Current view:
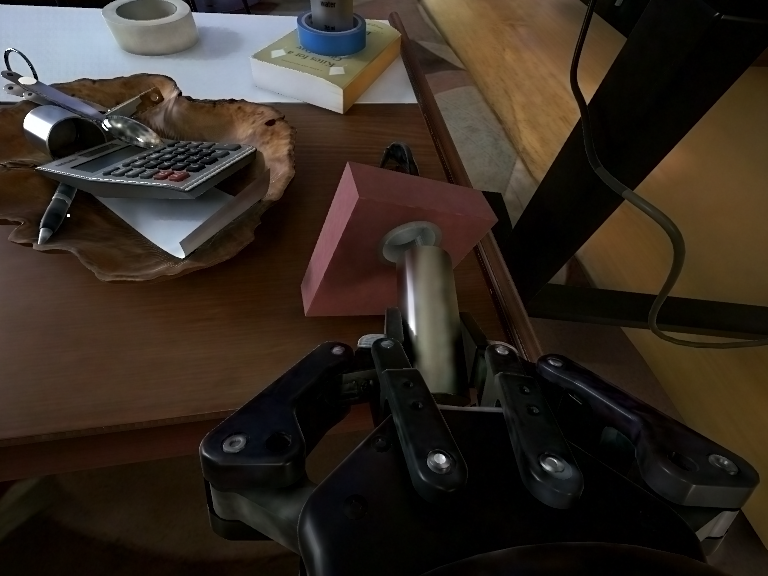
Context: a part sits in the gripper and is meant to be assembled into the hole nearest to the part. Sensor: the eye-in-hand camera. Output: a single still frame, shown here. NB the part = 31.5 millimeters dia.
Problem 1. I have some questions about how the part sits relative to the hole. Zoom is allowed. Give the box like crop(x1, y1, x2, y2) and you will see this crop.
crop(320, 180, 570, 430)
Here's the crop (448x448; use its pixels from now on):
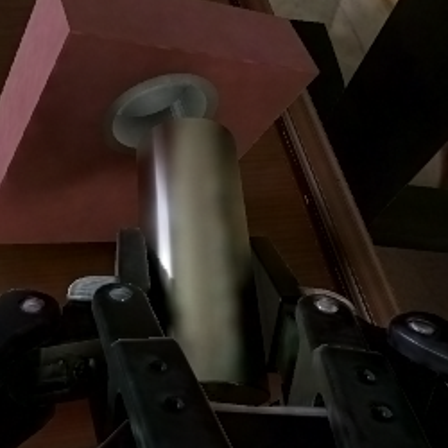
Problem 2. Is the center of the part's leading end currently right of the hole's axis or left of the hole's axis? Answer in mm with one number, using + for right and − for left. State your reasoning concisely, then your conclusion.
Leading end at (185, 149), hole at (159, 117)
Gap along the axis ≈ 15.3 mm
Pushed straight in, it lands at (171, 113)
Its miss has a component of 12.2 px right
Scale that way ≈ 3.02 px/mm
Offset = 12.2 / 3.02 = 4.0 mm
So: 4.0
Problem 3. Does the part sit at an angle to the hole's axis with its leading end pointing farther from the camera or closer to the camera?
farther
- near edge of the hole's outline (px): (148, 89)
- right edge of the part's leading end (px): (235, 140)
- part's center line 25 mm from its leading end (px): (191, 216)
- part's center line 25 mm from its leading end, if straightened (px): (212, 215)
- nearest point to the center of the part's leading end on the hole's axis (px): (173, 153)
